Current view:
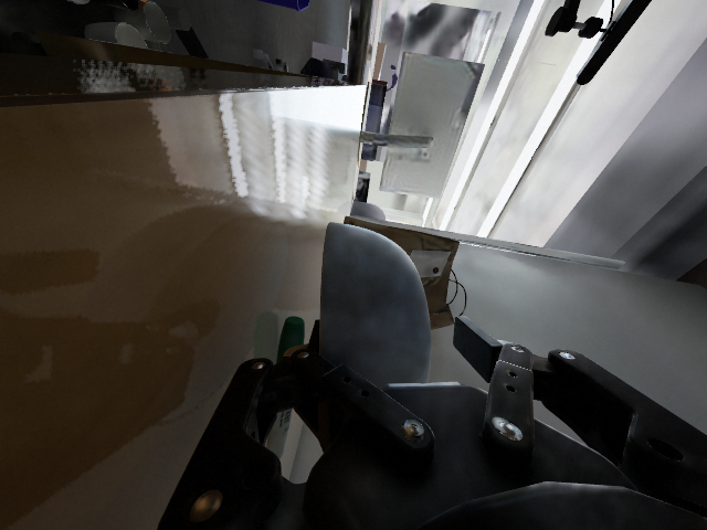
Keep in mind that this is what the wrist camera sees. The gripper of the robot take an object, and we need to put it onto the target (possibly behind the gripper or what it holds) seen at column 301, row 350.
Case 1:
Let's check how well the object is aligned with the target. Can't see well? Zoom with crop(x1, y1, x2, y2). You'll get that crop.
crop(210, 140, 570, 500)
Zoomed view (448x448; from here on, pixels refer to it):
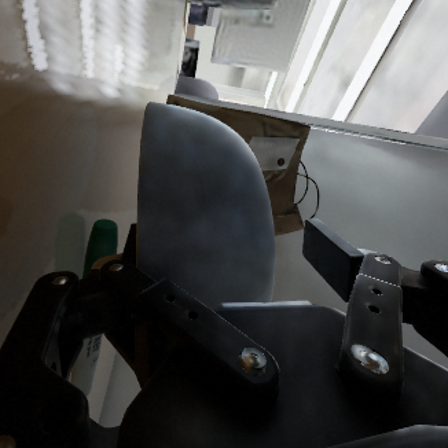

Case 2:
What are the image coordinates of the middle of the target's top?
[114, 261]

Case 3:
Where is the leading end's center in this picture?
[151, 230]

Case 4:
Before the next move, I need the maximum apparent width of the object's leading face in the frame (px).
296 px

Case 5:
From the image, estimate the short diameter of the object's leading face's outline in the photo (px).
23 px

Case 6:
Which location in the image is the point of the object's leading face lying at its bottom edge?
[148, 385]

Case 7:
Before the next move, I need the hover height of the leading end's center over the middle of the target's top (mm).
20.4 mm

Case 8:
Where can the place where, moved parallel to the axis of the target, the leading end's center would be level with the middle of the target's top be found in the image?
[122, 225]

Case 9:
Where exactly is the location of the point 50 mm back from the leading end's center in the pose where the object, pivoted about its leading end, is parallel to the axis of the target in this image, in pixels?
[222, 243]

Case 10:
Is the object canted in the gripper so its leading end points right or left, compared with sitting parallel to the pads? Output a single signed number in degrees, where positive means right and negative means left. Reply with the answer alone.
-89

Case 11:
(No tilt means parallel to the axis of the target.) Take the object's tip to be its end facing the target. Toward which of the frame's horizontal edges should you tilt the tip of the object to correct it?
Toward the top edge

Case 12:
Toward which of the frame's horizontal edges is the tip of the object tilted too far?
Toward the bottom edge
